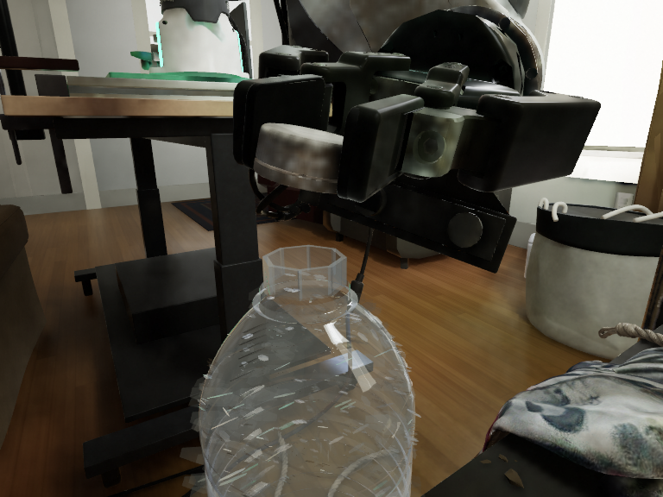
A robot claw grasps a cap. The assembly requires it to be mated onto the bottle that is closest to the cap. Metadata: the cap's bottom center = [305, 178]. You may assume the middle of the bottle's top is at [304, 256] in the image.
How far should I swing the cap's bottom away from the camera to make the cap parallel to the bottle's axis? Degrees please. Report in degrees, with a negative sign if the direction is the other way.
-5
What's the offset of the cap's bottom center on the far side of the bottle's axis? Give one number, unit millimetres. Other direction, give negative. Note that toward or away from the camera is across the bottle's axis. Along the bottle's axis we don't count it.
5.0
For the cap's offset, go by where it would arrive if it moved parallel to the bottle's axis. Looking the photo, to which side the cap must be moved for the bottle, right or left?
Left
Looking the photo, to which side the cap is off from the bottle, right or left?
Right
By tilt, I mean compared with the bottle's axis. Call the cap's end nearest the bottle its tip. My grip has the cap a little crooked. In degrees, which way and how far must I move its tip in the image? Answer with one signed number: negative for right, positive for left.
-12°
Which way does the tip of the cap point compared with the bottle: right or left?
Left
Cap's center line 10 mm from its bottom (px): [312, 141]
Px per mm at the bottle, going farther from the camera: 1.1
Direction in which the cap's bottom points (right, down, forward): [-0.21, 0.91, 0.35]
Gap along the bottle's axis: 20.8 mm
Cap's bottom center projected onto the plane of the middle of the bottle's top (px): [307, 251]
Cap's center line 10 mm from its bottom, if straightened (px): [304, 140]
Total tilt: 13°
